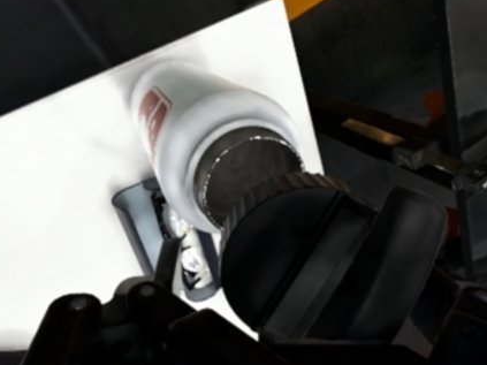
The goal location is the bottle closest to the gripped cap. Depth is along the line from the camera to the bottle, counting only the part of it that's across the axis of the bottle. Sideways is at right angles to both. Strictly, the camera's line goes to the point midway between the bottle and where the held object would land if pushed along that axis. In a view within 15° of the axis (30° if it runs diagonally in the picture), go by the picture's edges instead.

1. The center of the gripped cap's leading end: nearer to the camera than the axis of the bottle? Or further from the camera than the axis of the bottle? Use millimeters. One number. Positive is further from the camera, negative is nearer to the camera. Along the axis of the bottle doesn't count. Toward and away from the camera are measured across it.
10.2
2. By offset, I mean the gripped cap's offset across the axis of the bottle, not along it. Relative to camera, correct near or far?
Near
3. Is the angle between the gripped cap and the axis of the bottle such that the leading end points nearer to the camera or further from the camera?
further
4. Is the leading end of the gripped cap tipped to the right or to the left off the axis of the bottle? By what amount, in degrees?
7.6° right
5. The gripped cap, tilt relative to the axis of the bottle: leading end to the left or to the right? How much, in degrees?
7.6° right
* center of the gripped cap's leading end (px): [296, 245]
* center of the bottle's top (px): [256, 190]
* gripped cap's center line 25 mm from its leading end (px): [310, 274]
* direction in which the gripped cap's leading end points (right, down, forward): [0.00, -0.32, 0.95]
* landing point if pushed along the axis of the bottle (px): [261, 207]
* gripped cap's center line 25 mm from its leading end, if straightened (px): [326, 279]
